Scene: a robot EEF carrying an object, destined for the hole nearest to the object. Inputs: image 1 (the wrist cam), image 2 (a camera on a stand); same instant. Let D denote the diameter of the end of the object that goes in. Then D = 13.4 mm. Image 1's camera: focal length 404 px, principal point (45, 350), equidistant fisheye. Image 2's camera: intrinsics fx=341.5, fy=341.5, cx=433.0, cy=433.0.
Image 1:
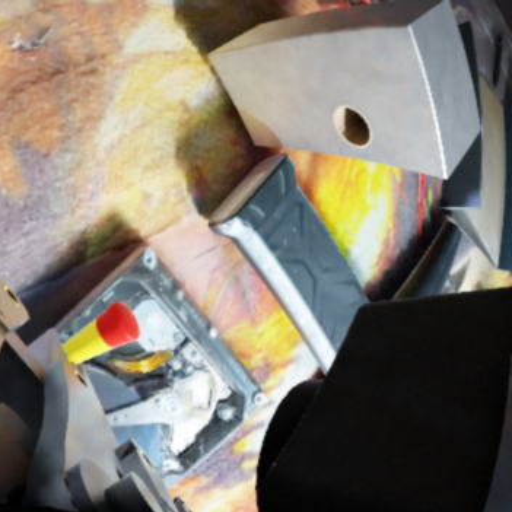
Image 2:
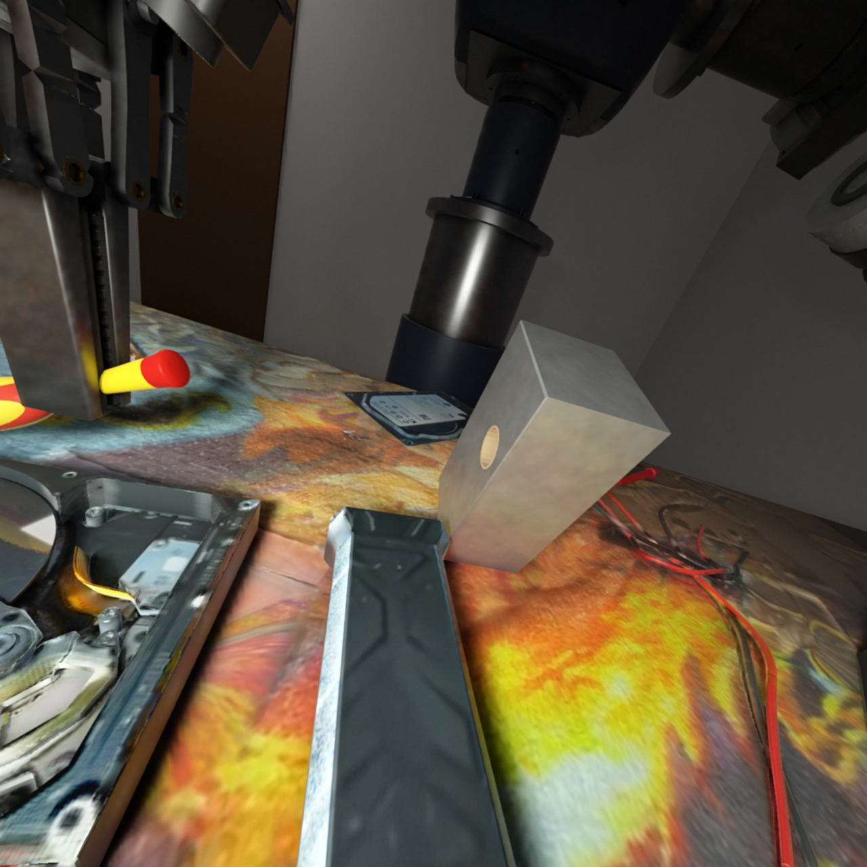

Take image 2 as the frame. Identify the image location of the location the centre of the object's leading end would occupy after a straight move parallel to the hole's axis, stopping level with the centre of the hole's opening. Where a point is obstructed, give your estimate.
(489, 447)
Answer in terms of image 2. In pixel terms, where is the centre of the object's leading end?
(178, 367)
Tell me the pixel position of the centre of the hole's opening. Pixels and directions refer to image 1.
(352, 127)
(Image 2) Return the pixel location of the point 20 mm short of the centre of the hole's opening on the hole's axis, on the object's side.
(442, 435)
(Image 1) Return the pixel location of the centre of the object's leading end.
(130, 318)
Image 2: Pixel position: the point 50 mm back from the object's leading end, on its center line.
(42, 395)
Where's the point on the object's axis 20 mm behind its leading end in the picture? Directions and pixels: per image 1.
(80, 347)
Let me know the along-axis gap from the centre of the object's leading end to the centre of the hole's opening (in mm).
116.3 mm
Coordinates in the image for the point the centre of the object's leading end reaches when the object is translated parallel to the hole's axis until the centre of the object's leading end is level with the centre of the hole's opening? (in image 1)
(352, 128)
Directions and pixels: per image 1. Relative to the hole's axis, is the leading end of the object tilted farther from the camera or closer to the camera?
closer
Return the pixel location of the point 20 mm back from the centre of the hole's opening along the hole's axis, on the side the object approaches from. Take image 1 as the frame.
(326, 150)
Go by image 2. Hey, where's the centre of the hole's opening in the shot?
(489, 447)
